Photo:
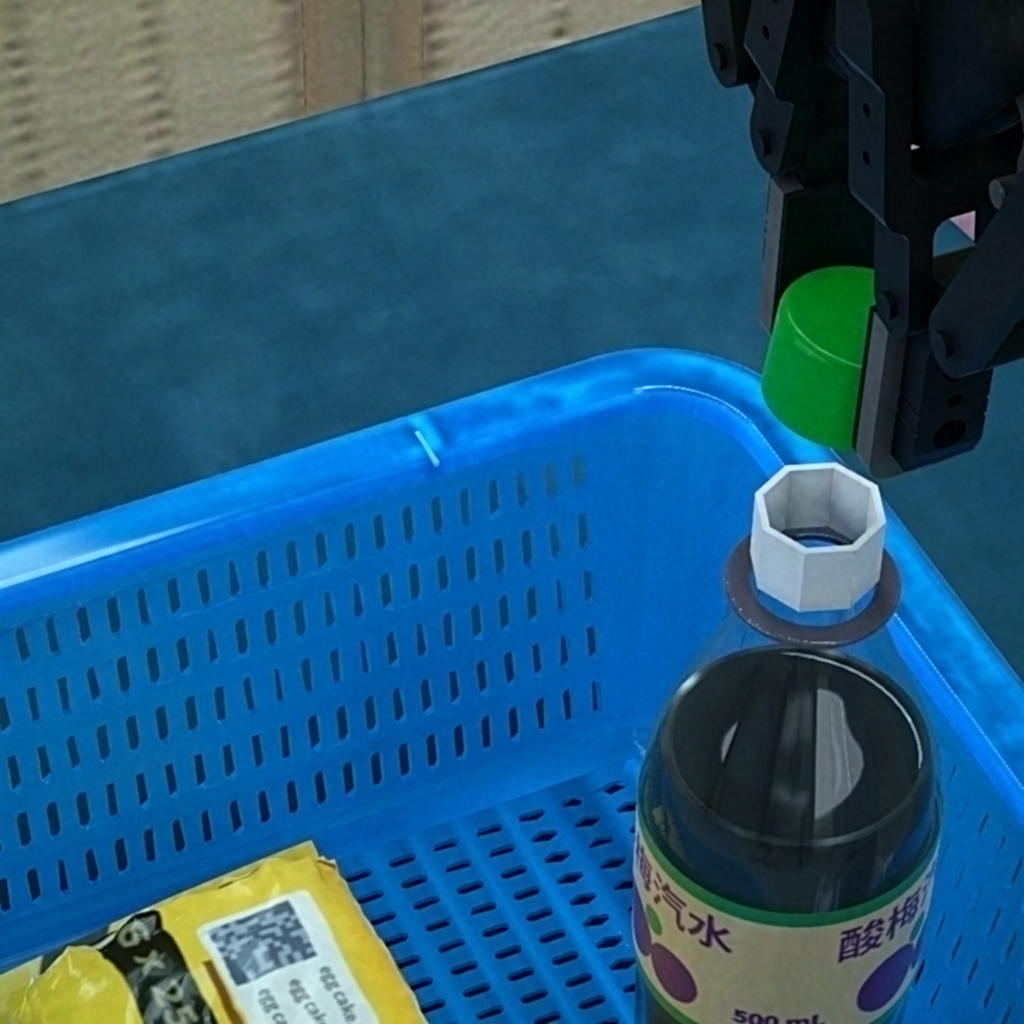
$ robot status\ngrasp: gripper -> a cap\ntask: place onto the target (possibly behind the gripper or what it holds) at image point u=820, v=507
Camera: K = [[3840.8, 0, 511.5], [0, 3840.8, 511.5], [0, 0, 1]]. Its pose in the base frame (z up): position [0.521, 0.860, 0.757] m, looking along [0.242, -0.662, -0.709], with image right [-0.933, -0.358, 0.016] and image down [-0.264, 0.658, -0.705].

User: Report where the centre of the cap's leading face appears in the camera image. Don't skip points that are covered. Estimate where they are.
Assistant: (844, 396)
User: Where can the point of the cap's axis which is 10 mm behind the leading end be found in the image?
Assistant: (854, 354)
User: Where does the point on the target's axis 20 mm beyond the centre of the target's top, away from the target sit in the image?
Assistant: (828, 431)
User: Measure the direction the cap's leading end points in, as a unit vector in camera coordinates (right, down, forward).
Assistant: [-0.14, 0.74, 0.66]
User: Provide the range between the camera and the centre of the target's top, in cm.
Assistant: 72.8 cm
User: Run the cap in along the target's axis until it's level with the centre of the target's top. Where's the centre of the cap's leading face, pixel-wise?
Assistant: (830, 528)
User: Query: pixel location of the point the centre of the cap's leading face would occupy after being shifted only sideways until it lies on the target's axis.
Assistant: (833, 375)
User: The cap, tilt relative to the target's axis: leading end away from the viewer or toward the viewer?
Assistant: Toward
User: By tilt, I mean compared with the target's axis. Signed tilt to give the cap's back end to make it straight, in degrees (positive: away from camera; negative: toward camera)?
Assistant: -4°
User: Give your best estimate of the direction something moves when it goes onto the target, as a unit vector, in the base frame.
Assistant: [0.00, 0.00, -1.00]
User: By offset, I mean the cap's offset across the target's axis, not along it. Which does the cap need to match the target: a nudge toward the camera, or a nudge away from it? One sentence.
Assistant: It needs a nudge away from the camera.
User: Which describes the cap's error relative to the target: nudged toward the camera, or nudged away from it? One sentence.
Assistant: It's nudged toward the camera.
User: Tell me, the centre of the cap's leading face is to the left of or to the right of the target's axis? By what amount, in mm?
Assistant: 2.2 mm right
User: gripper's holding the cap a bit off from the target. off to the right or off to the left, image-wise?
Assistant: to the right
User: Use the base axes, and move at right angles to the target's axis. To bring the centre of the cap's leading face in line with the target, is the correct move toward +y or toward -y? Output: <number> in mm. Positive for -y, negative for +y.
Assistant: 4.5
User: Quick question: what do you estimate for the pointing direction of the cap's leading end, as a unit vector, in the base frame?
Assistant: [0.09, 0.10, -0.99]
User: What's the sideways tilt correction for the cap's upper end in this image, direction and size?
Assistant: Left, 7°
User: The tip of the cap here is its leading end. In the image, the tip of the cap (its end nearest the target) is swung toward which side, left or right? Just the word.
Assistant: left
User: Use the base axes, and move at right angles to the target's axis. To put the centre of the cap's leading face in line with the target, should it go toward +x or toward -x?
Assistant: +x
